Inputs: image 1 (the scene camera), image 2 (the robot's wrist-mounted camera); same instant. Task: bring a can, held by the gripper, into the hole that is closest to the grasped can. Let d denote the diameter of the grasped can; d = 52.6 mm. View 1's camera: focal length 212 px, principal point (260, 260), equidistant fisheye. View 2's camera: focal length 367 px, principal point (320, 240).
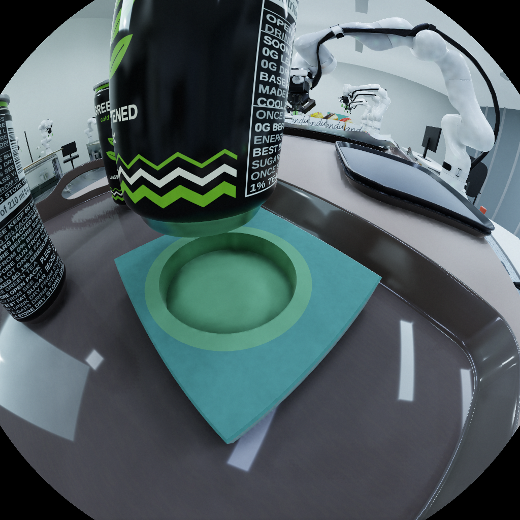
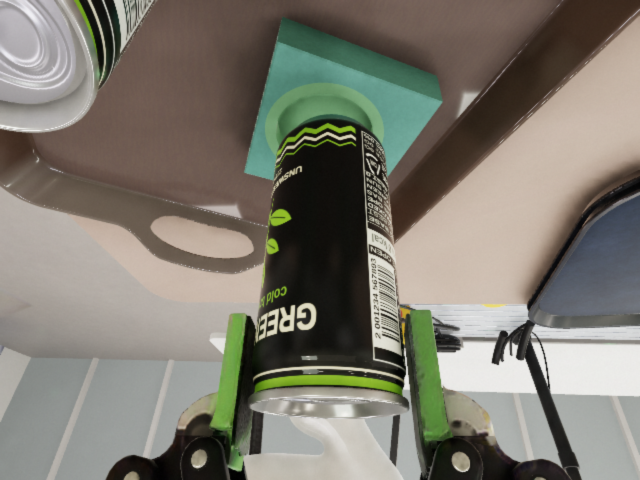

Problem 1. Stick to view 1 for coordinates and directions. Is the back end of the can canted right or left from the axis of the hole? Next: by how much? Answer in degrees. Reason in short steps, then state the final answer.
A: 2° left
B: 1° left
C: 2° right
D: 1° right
Leading end at (200, 204)
50 mm back along its center line: (200, 61)
If it were straight, that would be at (193, 61)
The difference has a component of 7.1 px right
At about 3.4 px/mm, that's 7.1 / 3.4 = 2.1 mm
Its back end leans asin(2.1 / 50) = 2° that way, so its leading end points left
Answer: C
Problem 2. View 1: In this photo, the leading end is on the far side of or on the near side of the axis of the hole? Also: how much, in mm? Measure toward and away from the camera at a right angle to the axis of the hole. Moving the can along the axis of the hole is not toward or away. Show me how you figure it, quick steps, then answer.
View 1: leading end at (200, 204), hole at (226, 271)
View 2: leading end at (330, 148), hole at (324, 136)
Let g be the gap along the axis, d the offset away from view 1's camera, and s the offset to the right in view 1
s ≈ -7.3 mm
In view 1 it looks 25.0 mm out along the axis: 0.72 g + 0.7 d + 0.04 s = 25.0
In view 2 it looks 5.6 mm out along the axis: 0.65 g - 0.52 d + 0.56 s = 5.6
Solving: g = 24.0 mm, d = 11.4 mm
Answer: 11.4 mm to the far side
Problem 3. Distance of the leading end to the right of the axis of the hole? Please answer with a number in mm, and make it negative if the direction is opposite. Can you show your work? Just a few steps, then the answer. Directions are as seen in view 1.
Leading end at (200, 204), hole at (226, 271)
Gap along the axis ≈ 24.0 mm
Pushed straight in, it lands at (207, 254)
Its miss has a component of 17.6 px left
Scale that way ≈ 2.42 px/mm
Offset = 17.6 / 2.42 = 7.3 mm
Answer: -7.3
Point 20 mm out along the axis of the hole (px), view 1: (223, 228)
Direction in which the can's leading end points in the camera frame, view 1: [-0.09, 0.75, 0.65]
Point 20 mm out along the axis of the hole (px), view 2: (322, 161)
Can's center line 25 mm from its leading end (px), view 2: (330, 187)
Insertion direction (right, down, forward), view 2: [0.05, -0.83, 0.55]
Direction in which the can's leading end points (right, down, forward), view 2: [0.02, -0.85, 0.52]
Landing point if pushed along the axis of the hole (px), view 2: (332, 117)
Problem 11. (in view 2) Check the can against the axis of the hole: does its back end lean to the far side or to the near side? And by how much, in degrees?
2° to the far side
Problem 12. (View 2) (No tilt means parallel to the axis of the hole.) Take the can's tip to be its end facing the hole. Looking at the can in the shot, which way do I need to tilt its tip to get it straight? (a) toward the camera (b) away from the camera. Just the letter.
b
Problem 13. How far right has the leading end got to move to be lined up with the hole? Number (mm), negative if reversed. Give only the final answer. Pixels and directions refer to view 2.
-3.8
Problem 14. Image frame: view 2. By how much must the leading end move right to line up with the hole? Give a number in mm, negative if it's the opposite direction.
-3.8
